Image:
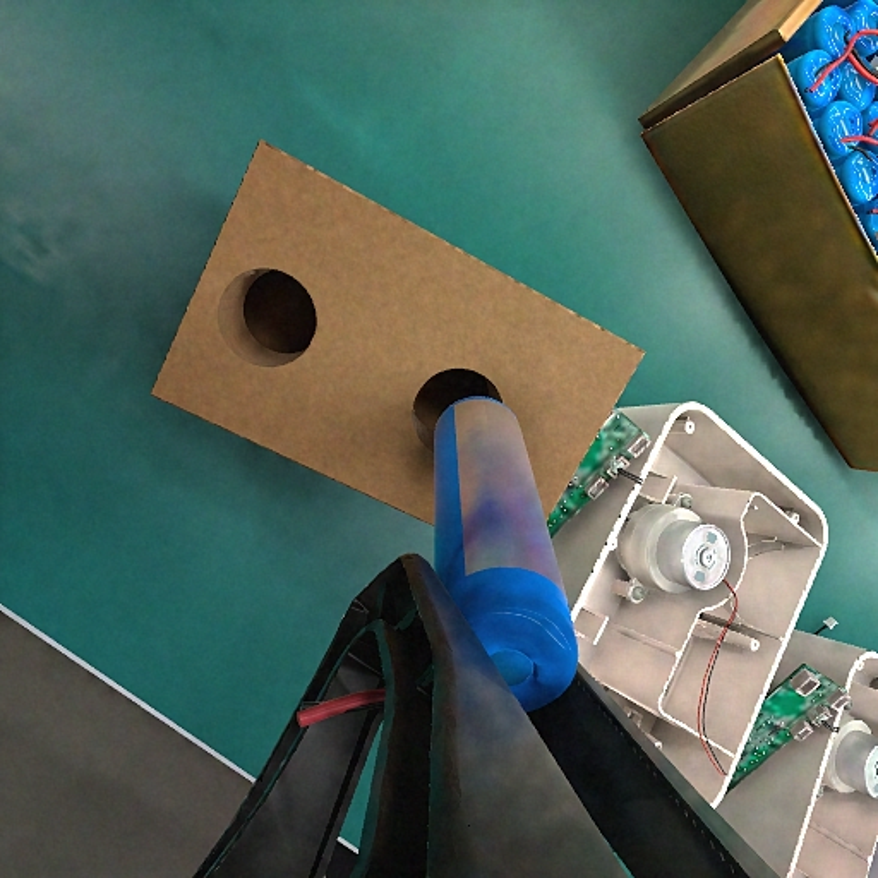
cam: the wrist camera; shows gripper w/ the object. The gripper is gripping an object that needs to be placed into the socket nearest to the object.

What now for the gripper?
Swing the object's rear end 3° right and 13° up in the image, pivoting on its leading end. Move the object 3.7 mm left and 3.7 mm up in the image. Then slide it straight in.

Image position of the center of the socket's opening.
x=458, y=414

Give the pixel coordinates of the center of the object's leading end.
x=476, y=434

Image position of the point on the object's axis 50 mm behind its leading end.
x=497, y=587

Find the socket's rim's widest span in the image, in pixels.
92 px

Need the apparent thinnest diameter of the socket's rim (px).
89 px

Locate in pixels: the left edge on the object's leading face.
x=433, y=433

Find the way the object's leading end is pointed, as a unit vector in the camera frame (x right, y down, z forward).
[-0.01, -0.45, 0.89]

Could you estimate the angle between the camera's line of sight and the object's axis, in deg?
27°

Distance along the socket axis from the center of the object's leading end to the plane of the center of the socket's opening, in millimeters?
Hard to tell when looking along the axis: roughly 1 to 16 mm. A look from the side would settle it.

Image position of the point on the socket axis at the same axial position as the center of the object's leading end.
x=459, y=417

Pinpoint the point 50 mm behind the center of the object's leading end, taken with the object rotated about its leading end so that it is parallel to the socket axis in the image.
x=522, y=520

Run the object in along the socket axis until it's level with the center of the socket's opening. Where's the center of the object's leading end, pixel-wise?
x=474, y=430
